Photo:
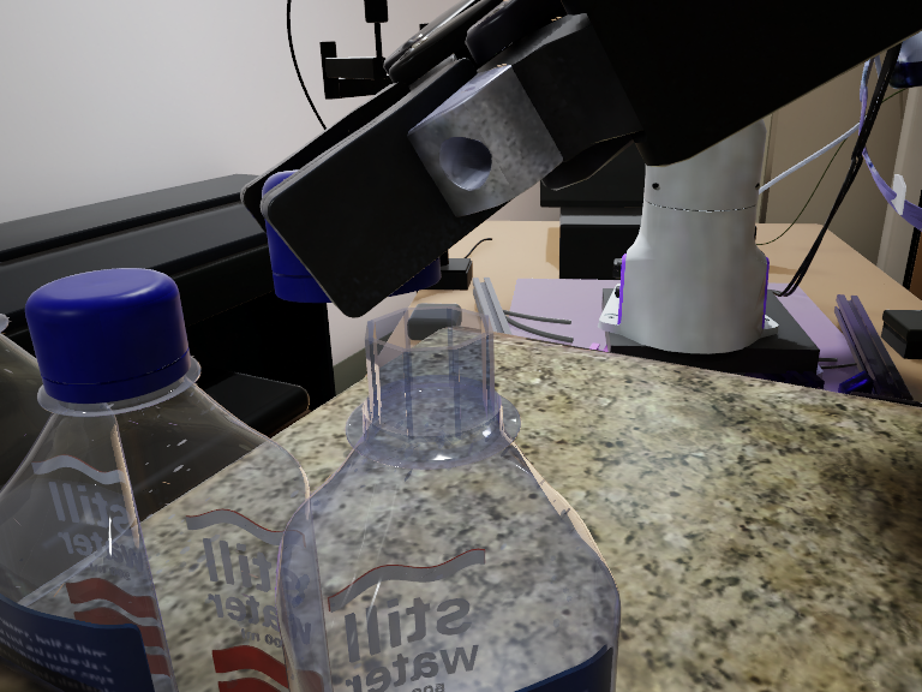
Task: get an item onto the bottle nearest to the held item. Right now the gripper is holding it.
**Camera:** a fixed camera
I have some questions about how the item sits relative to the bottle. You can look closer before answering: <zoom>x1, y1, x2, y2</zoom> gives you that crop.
<zoom>180, 20, 680, 520</zoom>
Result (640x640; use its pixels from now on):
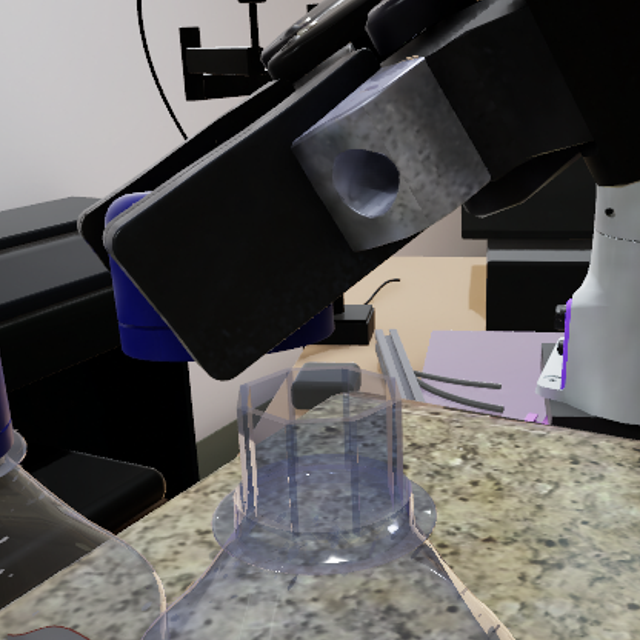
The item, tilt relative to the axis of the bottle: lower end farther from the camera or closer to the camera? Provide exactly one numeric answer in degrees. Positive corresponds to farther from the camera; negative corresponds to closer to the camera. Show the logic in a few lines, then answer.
Lower end at (229, 339)
10 mm back along its center line: (221, 267)
If it were straight, that would be at (223, 268)
The difference has a component of 2.0 px farther from the camera
At about 1.65 px/mm, that's 2.0 / 1.65 = 1.2 mm
Its back end leans asin(1.2 / 10) = 7° that way, so its lower end points closer to the camera
Answer: -7
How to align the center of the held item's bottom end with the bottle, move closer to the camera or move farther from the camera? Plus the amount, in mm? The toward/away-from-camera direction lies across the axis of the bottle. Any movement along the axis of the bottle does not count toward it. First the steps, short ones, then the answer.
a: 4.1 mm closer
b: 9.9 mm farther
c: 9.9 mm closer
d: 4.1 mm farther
Lower end at (229, 339), bottle at (318, 392)
Gap along the axis ≈ 7.1 mm
Pushed straight on, it lands at (233, 387)
Its miss has a component of 9.9 px farther from the camera
Scale that way ≈ 2.43 px/mm
Offset = 9.9 / 2.43 = 4.1 mm
Answer: a
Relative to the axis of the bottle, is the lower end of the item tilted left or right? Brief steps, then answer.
Lower end at (229, 339)
10 mm back along its center line: (221, 267)
If it were straight, that would be at (223, 268)
The difference has a component of 2.5 px left
At about 7.44 px/mm, that's 2.5 / 7.44 = 0.3 mm
Its back end leans asin(0.3 / 10) = 2° that way, so its lower end points right
Answer: Right
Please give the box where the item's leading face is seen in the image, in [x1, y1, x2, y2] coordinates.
[122, 321, 334, 362]
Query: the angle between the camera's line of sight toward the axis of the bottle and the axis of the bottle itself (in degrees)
70 degrees
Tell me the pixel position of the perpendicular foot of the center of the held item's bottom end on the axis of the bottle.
(316, 343)
